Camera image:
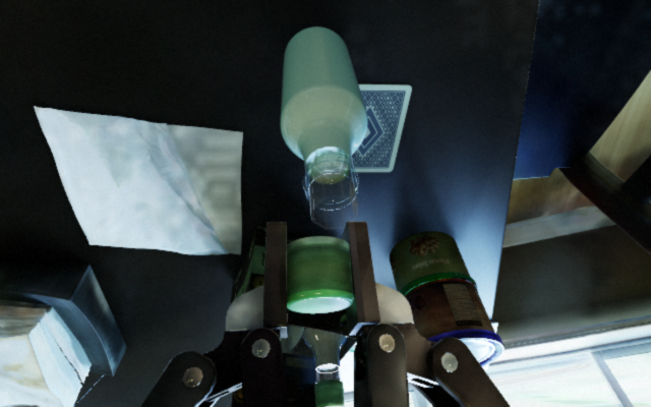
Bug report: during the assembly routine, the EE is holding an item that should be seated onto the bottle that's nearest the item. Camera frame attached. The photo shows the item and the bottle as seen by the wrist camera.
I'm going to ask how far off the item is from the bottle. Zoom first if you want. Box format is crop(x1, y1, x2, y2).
crop(200, 190, 370, 360)
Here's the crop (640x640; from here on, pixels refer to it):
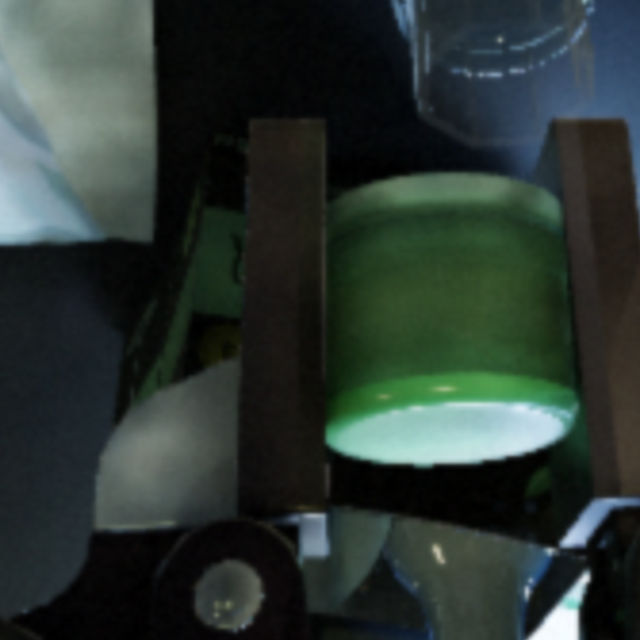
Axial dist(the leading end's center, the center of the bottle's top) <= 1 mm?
no
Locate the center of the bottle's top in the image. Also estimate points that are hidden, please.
(505, 86)
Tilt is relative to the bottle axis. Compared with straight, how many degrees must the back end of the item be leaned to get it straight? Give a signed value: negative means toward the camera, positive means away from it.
-16°
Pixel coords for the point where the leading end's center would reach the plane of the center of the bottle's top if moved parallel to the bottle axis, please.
(431, 91)
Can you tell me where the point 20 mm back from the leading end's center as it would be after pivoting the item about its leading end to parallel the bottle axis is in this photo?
(450, 404)
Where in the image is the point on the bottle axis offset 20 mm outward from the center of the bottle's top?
(521, 230)
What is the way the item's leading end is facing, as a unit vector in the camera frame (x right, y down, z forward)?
[-0.06, -0.86, 0.50]
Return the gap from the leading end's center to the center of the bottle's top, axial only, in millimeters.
19 mm
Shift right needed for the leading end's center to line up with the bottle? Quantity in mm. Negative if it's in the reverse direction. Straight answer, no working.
8
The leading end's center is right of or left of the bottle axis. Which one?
left
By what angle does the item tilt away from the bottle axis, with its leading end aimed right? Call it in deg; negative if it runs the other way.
1
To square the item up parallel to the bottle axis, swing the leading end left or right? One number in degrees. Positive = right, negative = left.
-1
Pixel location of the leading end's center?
(439, 226)
